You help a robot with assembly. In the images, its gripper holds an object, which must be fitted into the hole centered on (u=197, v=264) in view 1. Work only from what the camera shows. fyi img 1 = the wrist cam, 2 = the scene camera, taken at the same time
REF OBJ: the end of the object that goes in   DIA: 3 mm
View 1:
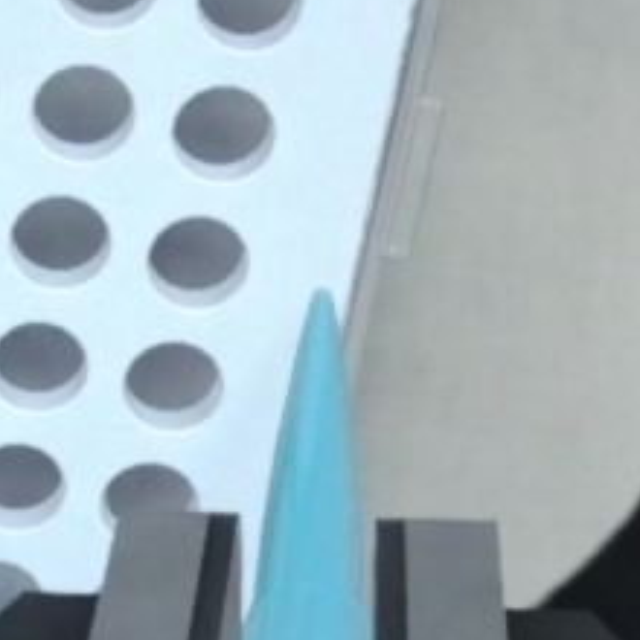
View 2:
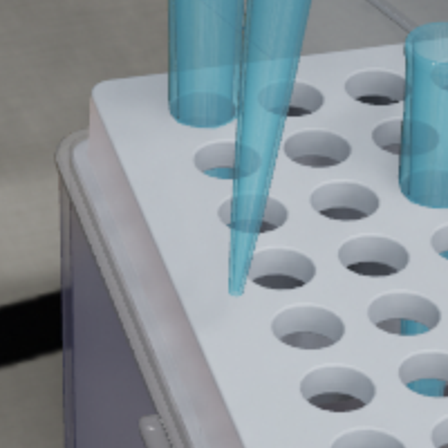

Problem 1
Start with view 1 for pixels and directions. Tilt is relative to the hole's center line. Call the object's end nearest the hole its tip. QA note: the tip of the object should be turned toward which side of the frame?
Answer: Left
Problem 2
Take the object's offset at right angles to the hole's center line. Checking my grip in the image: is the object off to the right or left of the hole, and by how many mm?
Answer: Right, 8.9 mm
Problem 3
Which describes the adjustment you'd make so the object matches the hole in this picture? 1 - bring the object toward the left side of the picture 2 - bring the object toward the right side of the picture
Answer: 1
